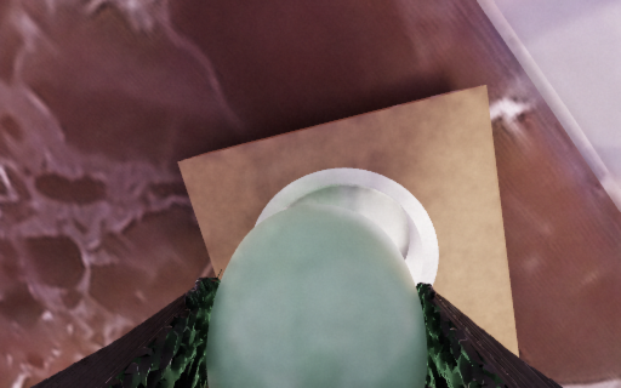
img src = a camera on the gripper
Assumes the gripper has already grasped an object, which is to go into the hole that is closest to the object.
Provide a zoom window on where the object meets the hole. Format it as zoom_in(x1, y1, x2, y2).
zoom_in(130, 18, 500, 388)
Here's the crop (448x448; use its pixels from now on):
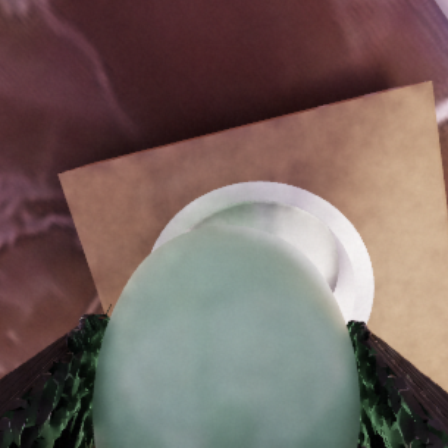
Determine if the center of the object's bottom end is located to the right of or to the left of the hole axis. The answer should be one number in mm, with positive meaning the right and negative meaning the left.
-9.9
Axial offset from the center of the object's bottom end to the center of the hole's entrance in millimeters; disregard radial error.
27.9 mm
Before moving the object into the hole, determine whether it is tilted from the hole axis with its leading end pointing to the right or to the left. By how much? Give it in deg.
0.7 degrees left
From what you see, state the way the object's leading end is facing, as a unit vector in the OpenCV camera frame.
[0.03, -0.15, 0.99]
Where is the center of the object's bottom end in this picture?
(226, 334)
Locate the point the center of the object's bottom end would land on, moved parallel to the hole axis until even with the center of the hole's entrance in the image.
(228, 291)
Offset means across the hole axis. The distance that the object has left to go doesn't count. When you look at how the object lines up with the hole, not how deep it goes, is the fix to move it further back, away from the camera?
Yes
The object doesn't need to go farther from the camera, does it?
Yes, it does.
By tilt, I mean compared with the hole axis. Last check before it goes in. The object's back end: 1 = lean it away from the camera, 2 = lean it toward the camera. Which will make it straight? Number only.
1
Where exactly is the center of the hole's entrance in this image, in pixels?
(257, 294)
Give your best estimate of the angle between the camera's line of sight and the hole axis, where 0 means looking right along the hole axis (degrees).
25.2
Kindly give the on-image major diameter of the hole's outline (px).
193
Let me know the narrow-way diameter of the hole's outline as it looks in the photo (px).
177
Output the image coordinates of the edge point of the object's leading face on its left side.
(116, 338)
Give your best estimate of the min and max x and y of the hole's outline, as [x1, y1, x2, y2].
[162, 200, 355, 378]
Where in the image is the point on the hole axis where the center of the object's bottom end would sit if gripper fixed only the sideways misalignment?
(263, 338)
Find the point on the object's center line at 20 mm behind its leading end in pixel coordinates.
(225, 375)
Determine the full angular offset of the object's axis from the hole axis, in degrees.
4.9
